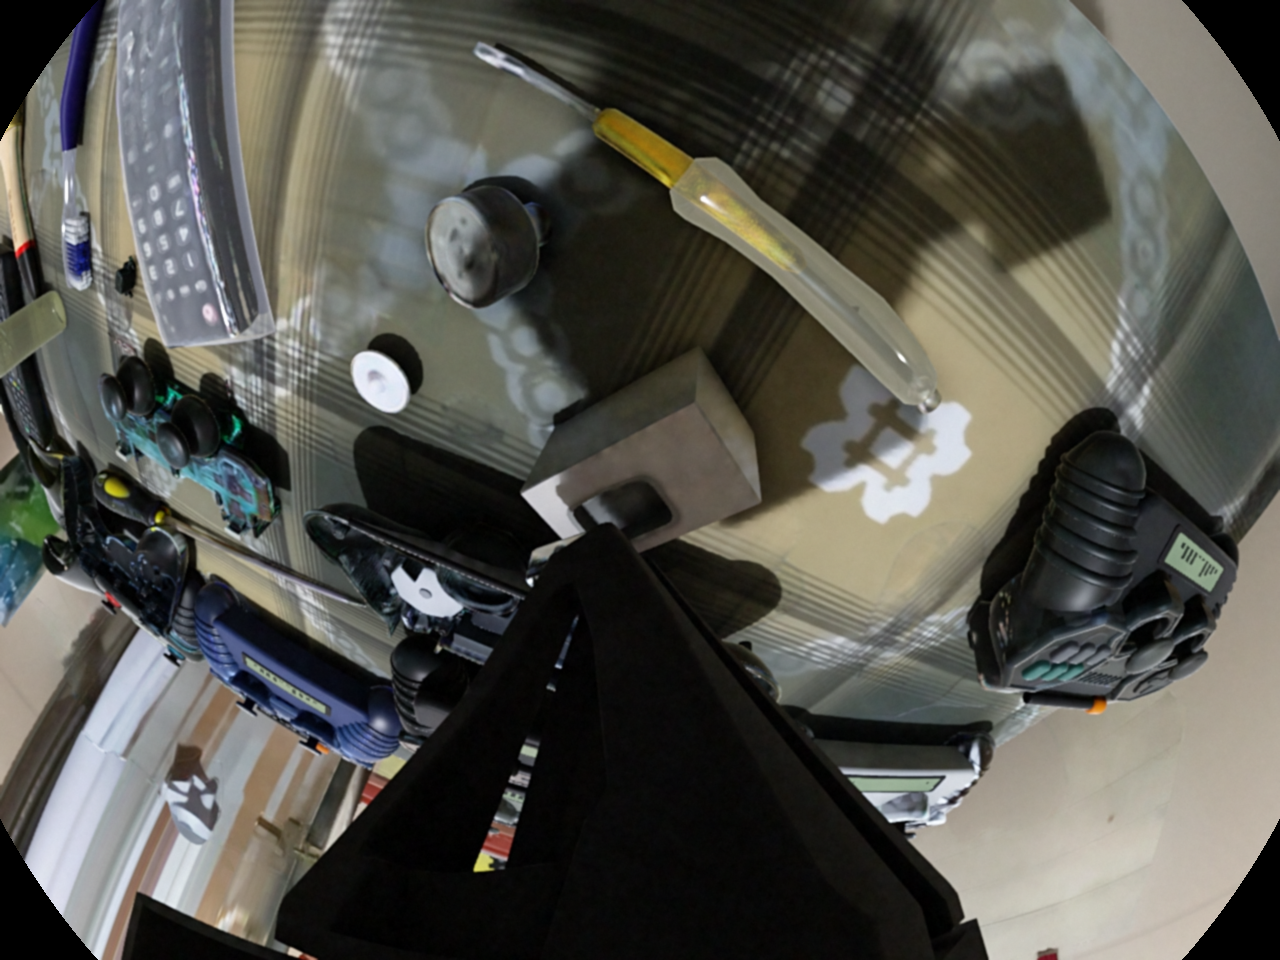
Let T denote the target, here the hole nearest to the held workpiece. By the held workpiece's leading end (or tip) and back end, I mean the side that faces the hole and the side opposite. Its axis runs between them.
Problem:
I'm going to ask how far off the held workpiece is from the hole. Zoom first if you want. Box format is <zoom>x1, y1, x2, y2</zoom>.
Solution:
<zoom>490, 380, 730, 620</zoom>
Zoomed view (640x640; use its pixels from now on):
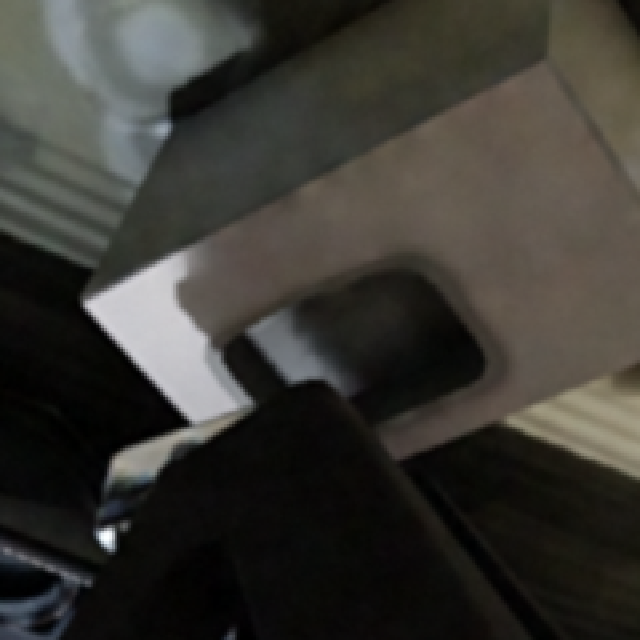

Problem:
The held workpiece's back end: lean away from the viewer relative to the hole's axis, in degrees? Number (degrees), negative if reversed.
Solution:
6

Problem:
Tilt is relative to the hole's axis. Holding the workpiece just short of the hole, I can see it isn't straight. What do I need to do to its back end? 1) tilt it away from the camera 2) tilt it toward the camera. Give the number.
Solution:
2

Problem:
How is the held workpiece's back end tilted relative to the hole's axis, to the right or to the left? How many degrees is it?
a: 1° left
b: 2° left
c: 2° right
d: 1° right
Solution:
b

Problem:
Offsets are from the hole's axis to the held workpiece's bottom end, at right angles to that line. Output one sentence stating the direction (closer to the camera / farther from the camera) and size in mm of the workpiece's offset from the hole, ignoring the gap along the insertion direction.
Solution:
The workpiece is 3 mm closer to the camera.

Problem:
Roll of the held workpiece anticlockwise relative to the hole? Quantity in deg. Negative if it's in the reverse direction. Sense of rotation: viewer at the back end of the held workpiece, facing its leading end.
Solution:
0

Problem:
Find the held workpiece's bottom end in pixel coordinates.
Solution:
(238, 467)

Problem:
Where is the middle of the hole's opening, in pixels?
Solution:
(349, 360)

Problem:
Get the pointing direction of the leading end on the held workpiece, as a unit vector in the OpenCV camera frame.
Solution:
[0.19, -0.65, 0.74]

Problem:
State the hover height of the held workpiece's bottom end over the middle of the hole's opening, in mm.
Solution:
19

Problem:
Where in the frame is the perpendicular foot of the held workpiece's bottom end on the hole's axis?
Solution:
(311, 514)

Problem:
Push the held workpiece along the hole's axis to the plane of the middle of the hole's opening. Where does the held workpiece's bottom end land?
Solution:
(286, 316)

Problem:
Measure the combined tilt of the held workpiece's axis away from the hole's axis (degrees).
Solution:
7
